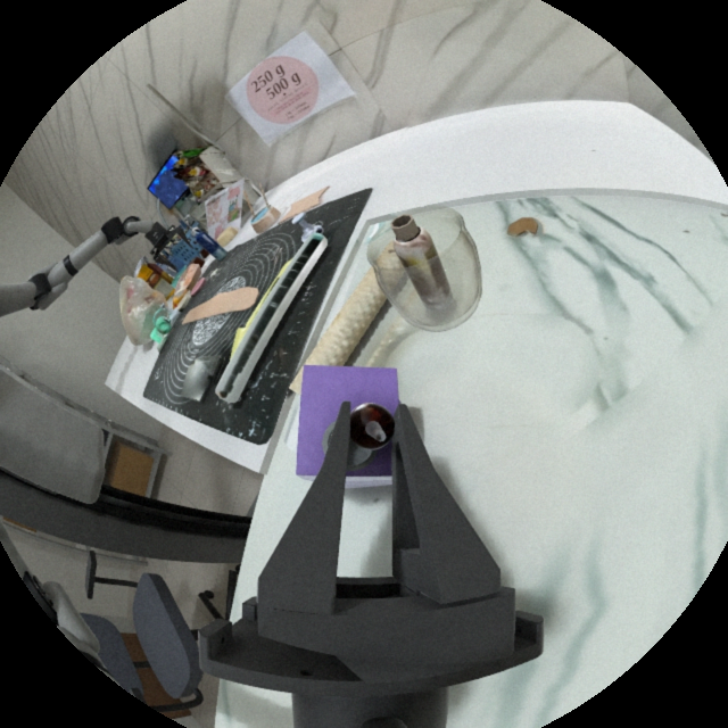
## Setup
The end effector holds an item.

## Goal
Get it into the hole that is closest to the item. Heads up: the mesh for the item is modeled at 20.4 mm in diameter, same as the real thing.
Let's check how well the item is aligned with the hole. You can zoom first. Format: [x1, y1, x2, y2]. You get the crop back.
[280, 320, 490, 530]
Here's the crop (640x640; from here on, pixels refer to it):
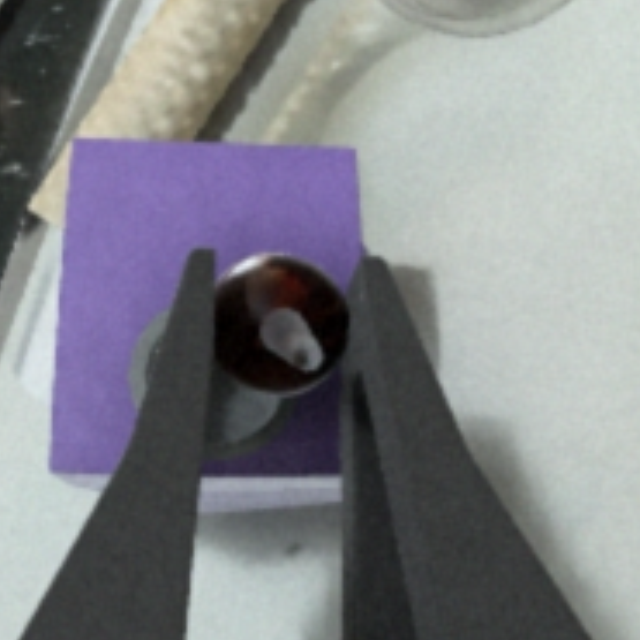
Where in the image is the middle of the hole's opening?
(215, 375)
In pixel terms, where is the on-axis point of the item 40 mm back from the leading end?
(304, 352)
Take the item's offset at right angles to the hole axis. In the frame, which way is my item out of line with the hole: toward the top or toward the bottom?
top
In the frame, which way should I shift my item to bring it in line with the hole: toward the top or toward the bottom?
bottom
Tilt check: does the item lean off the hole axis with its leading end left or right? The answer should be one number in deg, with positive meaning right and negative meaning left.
0.9
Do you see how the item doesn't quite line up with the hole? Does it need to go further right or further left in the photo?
It needs to go further left.
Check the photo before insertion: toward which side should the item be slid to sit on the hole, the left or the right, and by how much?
The left, 8 mm
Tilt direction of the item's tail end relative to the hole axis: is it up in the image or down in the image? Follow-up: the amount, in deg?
Down, 21.3°
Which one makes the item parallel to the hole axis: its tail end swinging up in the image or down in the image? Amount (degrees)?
Up, 21.3°
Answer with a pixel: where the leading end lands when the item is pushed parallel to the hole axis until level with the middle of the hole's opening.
(265, 326)
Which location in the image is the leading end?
(270, 316)
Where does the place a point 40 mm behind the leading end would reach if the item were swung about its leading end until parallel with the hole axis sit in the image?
(310, 223)
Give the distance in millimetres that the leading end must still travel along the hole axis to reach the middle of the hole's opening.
Hard to tell from nearly end-on: probably 3 to 18 mm. A side view would settle it.
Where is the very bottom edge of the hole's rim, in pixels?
(214, 444)
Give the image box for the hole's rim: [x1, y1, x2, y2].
[145, 310, 284, 443]
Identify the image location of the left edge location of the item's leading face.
(205, 314)
